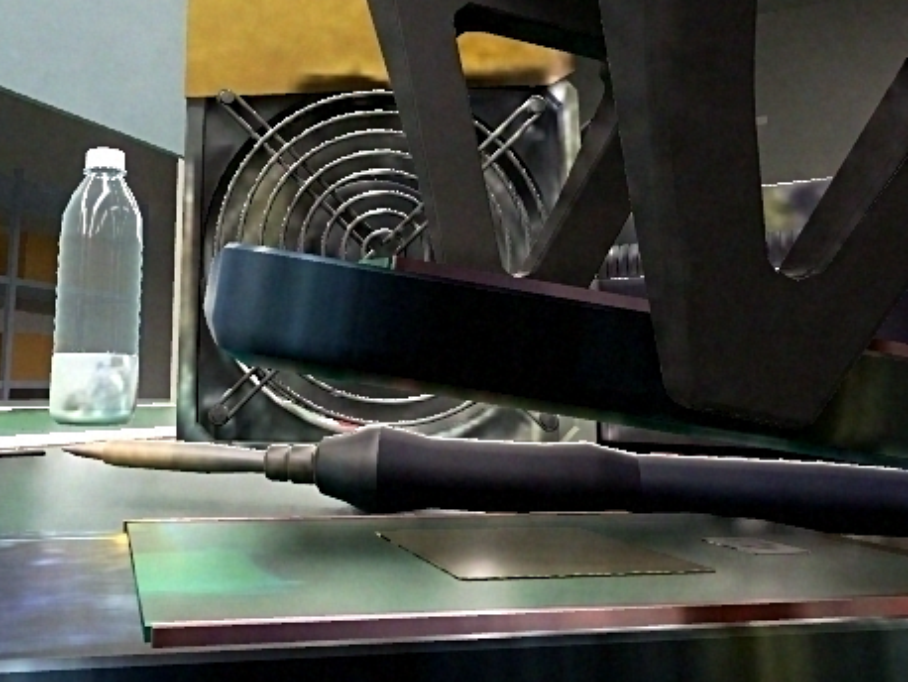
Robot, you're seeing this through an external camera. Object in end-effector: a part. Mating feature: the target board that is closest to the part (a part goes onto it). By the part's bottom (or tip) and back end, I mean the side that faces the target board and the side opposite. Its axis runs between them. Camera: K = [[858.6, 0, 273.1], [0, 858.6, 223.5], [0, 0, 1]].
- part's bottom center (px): (609, 407)
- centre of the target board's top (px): (513, 547)
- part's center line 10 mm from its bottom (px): (619, 334)
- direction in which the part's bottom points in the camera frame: [-0.16, 0.98, -0.08]
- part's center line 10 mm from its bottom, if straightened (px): (605, 333)
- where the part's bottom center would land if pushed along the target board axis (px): (616, 523)
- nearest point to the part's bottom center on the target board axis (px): (507, 410)
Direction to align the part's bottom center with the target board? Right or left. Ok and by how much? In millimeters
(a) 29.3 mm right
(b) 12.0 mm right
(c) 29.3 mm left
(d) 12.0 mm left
d
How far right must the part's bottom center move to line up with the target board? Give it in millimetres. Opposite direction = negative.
-12.0
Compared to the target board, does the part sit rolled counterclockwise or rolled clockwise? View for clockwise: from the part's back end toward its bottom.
clockwise
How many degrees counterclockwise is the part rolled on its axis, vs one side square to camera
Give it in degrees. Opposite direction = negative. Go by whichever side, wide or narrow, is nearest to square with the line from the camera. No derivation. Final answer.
28
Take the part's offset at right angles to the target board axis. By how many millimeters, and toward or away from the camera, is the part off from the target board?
22.8 mm away from the camera.
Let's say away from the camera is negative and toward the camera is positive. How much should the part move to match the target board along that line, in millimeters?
+22.8 mm
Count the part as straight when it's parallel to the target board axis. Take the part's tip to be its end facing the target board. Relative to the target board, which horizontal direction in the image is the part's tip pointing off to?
Left
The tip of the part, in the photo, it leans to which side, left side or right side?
left
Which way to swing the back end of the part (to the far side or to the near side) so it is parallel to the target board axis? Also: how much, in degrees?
3 deg to the far side
